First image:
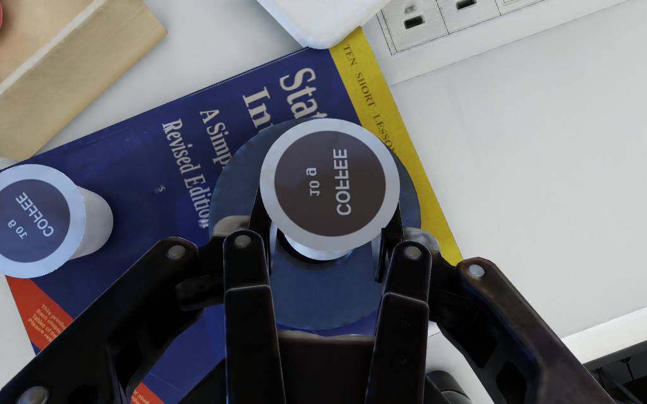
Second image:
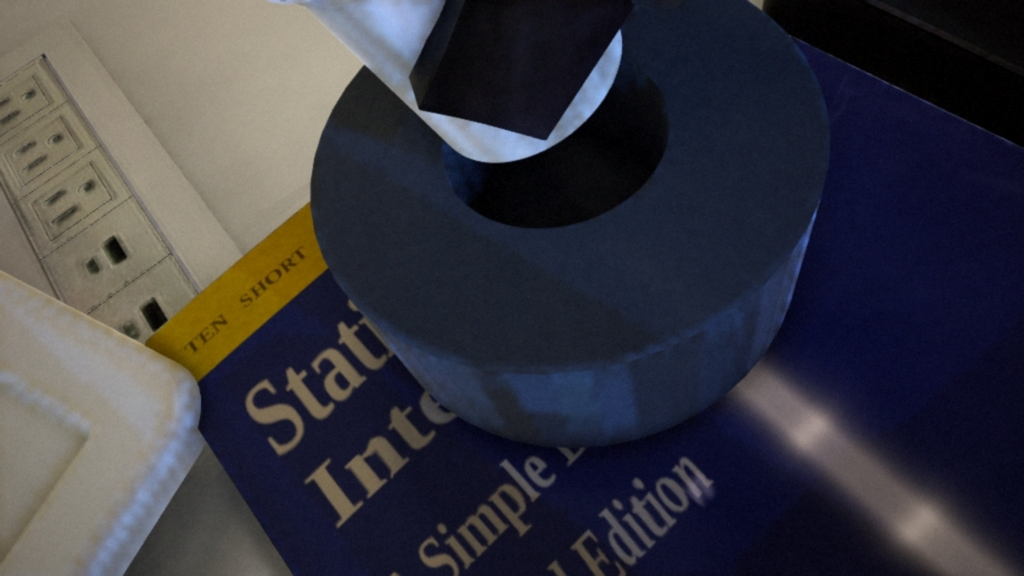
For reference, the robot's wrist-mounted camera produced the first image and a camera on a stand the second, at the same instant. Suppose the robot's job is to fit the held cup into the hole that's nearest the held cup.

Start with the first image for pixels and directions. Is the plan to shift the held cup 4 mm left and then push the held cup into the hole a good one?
Not yet. Tilt the held cup's tail end 2.8 deg left and 15.7 deg toward the bottom of the picture, pivoting on its leading end. Then make that move, and guide it straight in.
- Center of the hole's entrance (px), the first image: (314, 222)
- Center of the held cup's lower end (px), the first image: (323, 218)
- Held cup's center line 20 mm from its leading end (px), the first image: (325, 205)
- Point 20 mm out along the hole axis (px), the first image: (314, 222)
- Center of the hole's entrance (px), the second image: (552, 132)
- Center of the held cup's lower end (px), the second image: (526, 77)
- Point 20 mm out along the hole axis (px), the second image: (535, 54)
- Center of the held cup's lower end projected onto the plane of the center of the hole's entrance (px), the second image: (537, 122)
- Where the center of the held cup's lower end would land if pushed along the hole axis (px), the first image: (323, 218)
